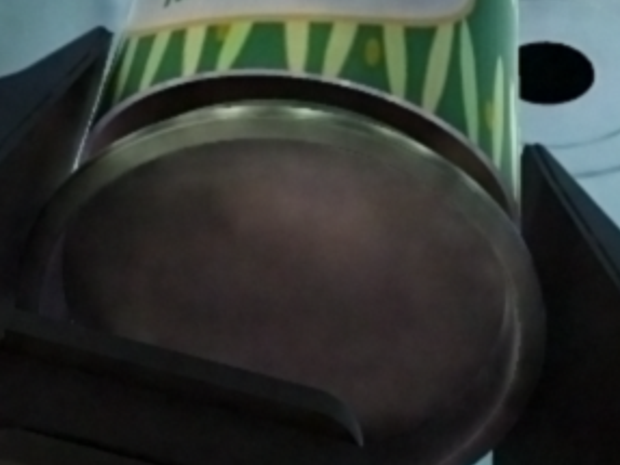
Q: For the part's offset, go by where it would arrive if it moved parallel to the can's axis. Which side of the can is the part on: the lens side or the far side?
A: the lens side
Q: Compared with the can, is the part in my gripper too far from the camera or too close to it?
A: It's too close to the camera.
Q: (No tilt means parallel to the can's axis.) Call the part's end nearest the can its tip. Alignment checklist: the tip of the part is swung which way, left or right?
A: left
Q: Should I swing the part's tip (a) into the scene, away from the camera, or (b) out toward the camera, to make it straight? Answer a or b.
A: b
